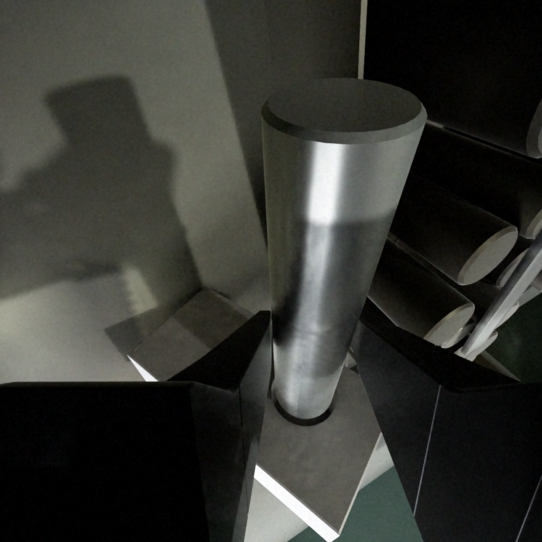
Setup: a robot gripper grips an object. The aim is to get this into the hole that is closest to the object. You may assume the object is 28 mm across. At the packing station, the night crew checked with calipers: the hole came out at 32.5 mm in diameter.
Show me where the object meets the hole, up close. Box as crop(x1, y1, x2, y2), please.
crop(180, 260, 430, 510)
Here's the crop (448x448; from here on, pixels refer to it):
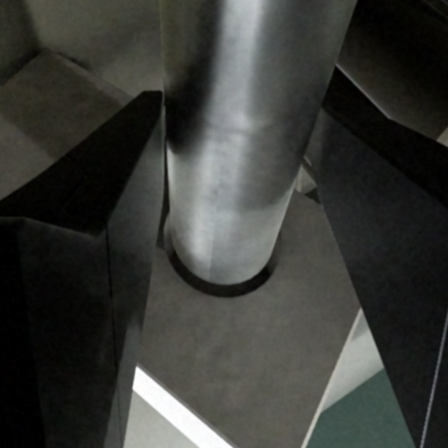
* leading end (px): [222, 231]
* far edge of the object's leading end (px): [226, 184]
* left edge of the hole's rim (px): [164, 226]
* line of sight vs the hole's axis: 24 degrees
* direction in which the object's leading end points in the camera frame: [0.03, 0.67, 0.74]
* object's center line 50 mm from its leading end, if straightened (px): [231, 128]
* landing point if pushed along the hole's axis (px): [222, 233]
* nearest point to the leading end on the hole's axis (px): [222, 232]

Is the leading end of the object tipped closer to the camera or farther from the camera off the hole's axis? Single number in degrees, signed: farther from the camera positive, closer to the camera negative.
3

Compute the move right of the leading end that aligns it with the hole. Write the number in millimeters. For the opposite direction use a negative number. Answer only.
0.1

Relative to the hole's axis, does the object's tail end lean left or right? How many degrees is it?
right, 1 degree

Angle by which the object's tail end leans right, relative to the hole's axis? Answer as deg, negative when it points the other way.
1
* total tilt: 3 degrees
